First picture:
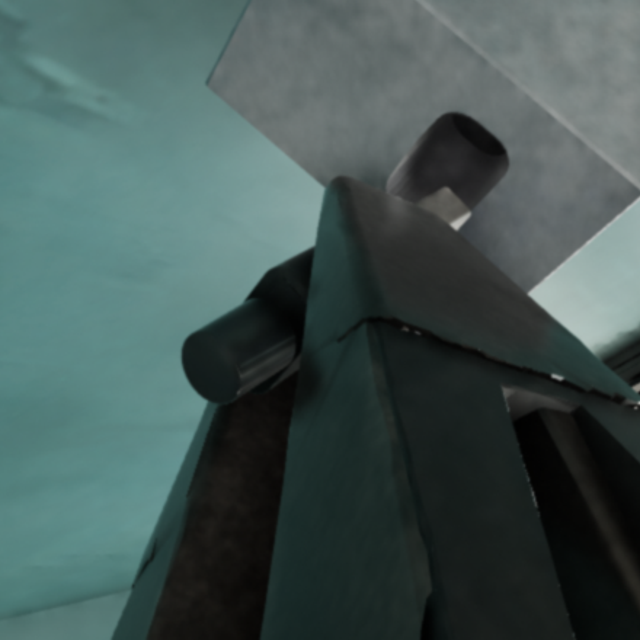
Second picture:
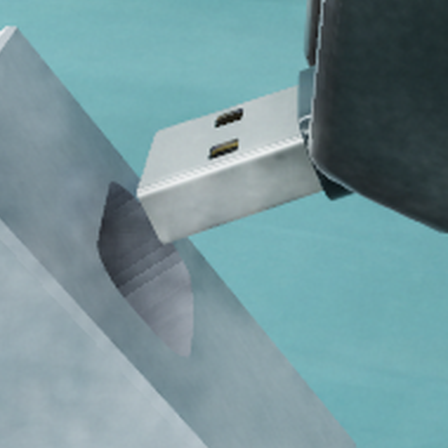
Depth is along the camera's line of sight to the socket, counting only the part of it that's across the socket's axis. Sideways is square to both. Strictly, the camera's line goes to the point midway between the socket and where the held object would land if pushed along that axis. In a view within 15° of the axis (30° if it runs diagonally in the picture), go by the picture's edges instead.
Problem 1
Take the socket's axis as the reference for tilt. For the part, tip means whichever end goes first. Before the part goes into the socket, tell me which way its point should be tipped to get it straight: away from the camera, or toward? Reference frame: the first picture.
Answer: Toward
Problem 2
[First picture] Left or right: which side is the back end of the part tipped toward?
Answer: Left
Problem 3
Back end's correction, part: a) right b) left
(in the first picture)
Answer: a
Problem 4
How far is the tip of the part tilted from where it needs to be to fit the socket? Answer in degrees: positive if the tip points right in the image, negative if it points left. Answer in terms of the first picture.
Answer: +11.9°
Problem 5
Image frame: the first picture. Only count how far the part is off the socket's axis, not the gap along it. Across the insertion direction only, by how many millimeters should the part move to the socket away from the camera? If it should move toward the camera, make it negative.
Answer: -5.5 mm
